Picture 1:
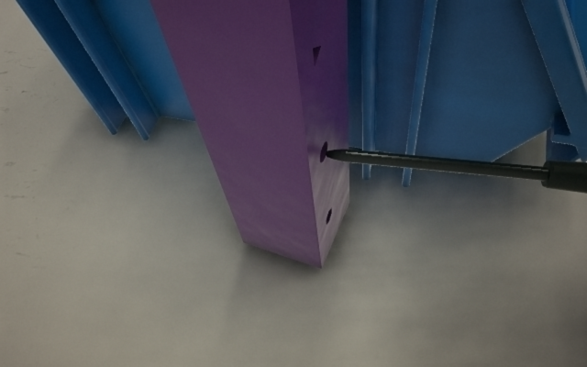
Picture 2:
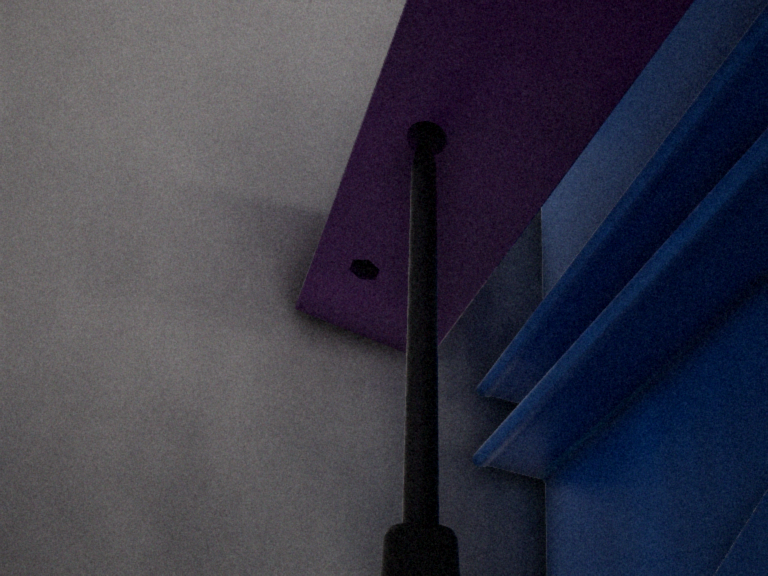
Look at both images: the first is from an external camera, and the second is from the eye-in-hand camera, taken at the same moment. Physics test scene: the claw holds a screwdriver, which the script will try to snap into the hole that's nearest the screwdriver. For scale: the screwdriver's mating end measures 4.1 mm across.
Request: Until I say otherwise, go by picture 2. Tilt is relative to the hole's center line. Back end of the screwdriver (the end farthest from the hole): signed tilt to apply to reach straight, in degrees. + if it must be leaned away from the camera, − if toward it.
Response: -2°

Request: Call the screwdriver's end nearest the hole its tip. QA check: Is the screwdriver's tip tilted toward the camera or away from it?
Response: The tip is tilted 2° toward the camera.

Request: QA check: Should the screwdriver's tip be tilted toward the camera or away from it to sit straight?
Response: The tip should be tilted 2° away from the camera.

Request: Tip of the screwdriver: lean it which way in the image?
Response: Right

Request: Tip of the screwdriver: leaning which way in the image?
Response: Left

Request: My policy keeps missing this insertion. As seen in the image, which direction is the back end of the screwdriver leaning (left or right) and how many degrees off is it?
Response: Right, 12 degrees
